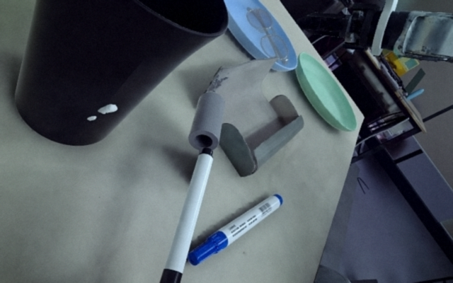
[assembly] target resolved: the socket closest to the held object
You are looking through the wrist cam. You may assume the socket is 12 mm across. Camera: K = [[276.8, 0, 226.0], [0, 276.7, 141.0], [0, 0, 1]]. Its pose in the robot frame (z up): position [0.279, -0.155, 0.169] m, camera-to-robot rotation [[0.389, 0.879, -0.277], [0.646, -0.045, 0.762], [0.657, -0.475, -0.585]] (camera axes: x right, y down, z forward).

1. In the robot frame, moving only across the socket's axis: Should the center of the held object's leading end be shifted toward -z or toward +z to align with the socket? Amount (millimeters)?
-z, 2.3 mm

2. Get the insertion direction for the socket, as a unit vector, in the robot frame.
[-0.78, 0.63, 0.00]

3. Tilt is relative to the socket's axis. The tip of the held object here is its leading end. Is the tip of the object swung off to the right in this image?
Yes.

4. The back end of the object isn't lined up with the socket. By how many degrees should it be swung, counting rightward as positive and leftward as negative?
+4°

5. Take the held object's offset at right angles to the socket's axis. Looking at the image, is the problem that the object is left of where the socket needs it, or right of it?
It's right of it.

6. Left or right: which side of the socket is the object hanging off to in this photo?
right

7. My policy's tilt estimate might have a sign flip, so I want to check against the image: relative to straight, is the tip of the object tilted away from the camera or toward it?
The tip is tilted toward the camera.

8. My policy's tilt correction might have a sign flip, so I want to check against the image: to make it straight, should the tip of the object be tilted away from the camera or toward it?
The tip should be tilted away from the camera.
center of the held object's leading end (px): (207, 150)
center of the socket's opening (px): (203, 141)
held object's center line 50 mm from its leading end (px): (185, 228)
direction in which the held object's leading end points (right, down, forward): [0.20, -0.80, 0.56]
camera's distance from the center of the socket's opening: 18.1 cm
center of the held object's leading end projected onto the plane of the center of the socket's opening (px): (209, 142)
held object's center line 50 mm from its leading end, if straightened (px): (193, 223)
